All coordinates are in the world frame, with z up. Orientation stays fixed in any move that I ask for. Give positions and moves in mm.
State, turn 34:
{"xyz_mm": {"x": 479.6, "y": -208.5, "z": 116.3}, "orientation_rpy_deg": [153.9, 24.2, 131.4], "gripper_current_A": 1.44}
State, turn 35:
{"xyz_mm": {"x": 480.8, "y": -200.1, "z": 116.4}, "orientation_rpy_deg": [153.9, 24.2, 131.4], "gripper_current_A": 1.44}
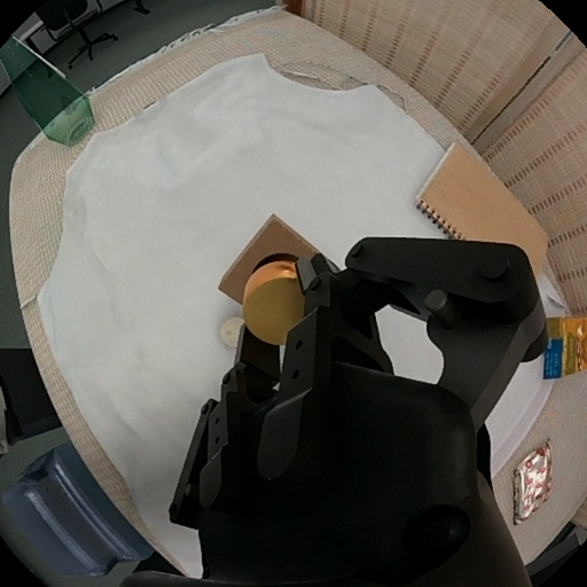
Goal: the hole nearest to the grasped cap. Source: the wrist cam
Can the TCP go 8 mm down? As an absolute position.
{"x": 480.8, "y": -200.1, "z": 108.4}
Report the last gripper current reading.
1.44 A
